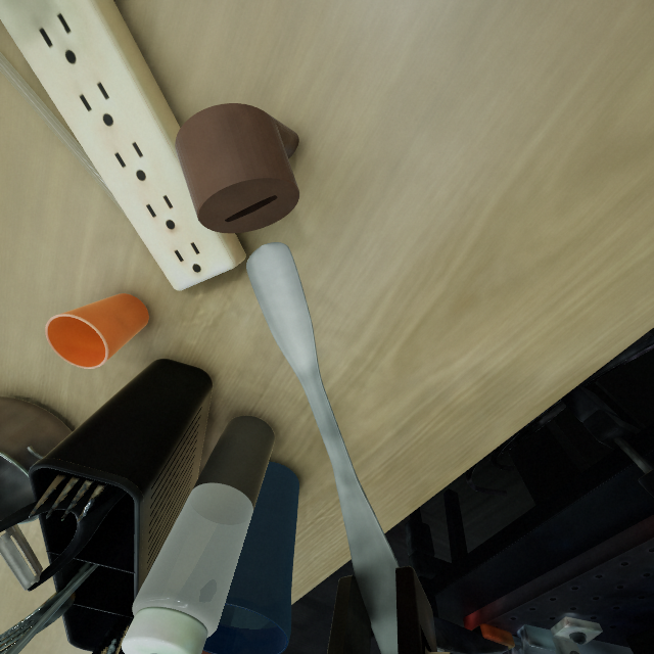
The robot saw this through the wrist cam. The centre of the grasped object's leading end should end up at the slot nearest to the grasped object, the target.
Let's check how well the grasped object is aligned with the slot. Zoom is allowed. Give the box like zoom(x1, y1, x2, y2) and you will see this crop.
zoom(150, 150, 450, 450)
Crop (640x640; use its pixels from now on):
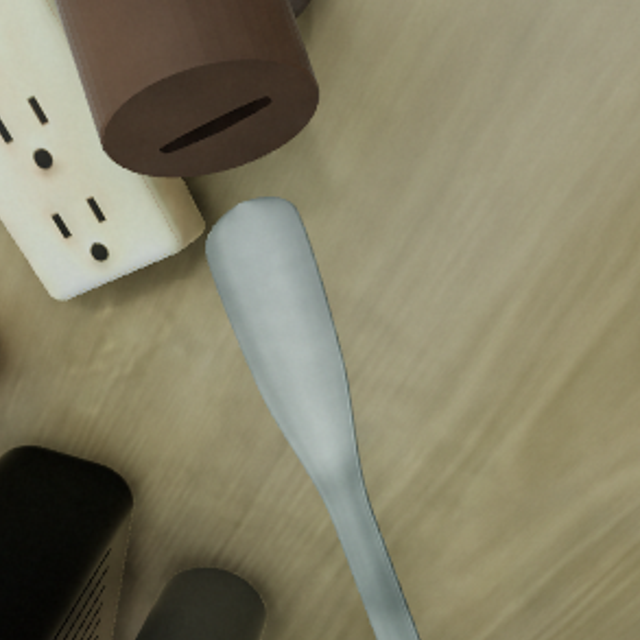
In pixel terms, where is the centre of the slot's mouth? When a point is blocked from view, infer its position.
(215, 126)
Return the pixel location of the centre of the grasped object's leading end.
(241, 203)
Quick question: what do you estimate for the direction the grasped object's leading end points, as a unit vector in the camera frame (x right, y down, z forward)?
[-0.34, -0.94, 0.08]
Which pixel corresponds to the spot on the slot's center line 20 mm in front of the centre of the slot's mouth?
(246, 218)
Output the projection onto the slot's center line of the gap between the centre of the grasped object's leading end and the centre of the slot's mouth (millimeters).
15
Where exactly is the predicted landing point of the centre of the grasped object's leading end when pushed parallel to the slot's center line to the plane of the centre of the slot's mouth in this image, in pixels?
(218, 135)
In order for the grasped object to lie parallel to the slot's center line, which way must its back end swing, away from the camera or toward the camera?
Away
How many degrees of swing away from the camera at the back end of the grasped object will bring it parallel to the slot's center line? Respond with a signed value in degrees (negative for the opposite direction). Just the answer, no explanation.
2
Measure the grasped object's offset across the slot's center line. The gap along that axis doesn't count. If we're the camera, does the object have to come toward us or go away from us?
toward us
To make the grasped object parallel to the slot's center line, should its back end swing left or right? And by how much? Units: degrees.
1° left
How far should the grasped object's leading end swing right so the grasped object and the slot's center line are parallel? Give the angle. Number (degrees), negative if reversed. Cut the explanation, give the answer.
1
